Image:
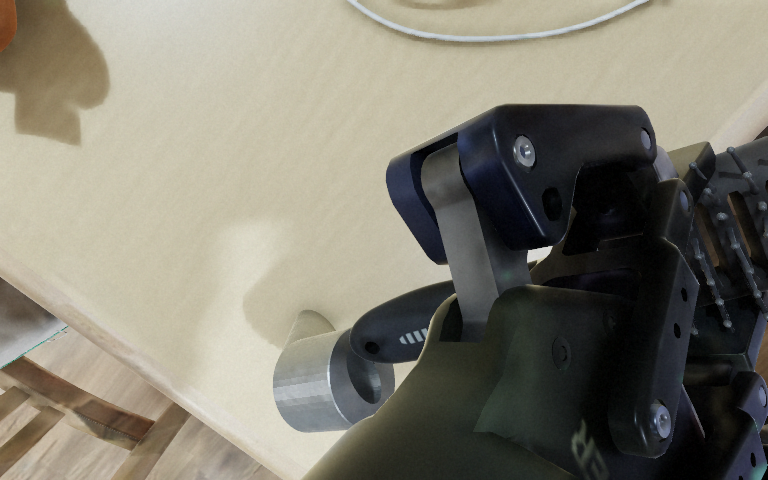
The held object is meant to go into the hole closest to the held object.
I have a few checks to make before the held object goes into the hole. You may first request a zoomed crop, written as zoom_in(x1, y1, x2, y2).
zoom_in(310, 250, 530, 470)
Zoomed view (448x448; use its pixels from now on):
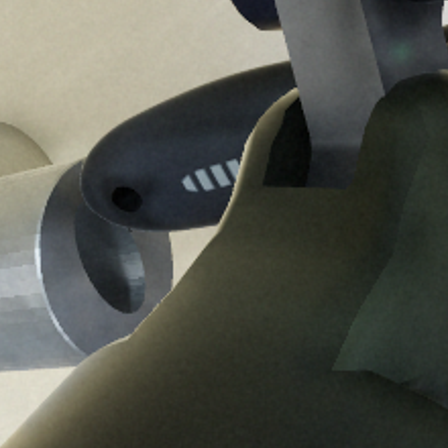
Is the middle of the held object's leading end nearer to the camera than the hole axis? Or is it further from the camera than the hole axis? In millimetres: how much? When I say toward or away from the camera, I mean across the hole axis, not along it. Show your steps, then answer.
Leading end at [85, 196], hole at [110, 255]
Gap along the axis ≈ 2.6 mm
Pushed straight in, it lands at [77, 198]
Its miss has a component of 24.1 px nearer to the camera
Scale that way ≈ 3.04 px/mm
Offset = 24.1 / 3.04 = 7.9 mm
Answer: nearer, 7.9 mm
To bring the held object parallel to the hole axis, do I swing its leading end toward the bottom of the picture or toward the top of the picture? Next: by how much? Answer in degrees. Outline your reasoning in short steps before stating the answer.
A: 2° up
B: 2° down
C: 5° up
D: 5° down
Leading end at [85, 196]
30 mm back along its center line: [201, 159]
If it were straight, that would be at [194, 174]
The difference has a component of 13.6 px toward the top of the picture
At about 5.0 px/mm, that's 13.6 / 5.0 = 2.7 mm
Its rear end leans asin(2.7 / 30) = 5° that way, so its leading end points toward the bottom of the picture
Answer: C
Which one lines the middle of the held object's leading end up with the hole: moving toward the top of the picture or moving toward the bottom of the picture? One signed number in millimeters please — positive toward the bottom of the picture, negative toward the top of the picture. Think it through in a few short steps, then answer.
Leading end at [85, 196], hole at [110, 255]
Gap along the axis ≈ 2.6 mm
Pushed straight in, it lands at [77, 198]
Its miss has a component of 62.8 px toward the top of the picture
Scale that way ≈ 4.62 px/mm
Offset = 62.8 / 4.62 = 13.6 mm
Answer: 13.6
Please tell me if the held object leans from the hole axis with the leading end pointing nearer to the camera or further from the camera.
nearer
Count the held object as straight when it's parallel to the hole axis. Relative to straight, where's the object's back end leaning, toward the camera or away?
It's leaning away from the camera.
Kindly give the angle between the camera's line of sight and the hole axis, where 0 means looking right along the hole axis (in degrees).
48°
